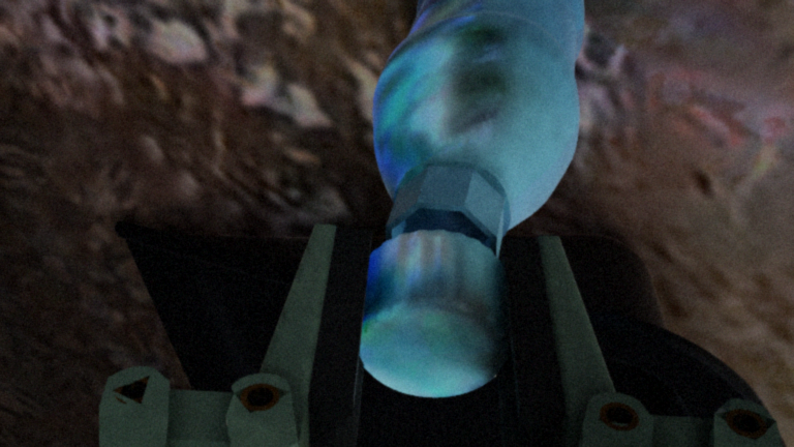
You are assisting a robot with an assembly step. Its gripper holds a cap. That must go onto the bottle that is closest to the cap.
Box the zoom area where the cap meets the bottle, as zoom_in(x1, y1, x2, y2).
zoom_in(330, 150, 560, 380)
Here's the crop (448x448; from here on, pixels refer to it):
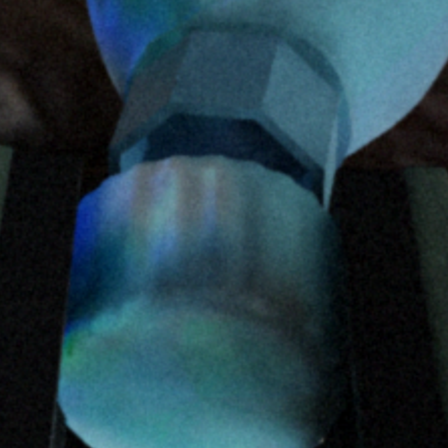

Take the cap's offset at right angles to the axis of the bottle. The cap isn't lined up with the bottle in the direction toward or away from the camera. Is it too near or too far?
Too far

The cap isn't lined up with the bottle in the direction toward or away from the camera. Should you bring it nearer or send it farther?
Nearer

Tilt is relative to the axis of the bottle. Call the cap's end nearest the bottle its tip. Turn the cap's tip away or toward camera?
away

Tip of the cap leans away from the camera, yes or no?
No

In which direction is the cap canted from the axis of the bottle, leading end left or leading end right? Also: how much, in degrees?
10.2 deg left

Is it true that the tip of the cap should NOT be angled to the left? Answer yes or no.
yes

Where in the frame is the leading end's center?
(201, 257)

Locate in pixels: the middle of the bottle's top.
(214, 197)

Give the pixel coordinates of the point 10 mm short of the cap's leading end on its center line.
(199, 326)

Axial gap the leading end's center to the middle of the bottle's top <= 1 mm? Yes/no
No

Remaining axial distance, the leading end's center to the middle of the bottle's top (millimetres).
9.0 mm

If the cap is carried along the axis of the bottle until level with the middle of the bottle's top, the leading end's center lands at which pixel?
(213, 210)

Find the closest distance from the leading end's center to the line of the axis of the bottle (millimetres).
1.8
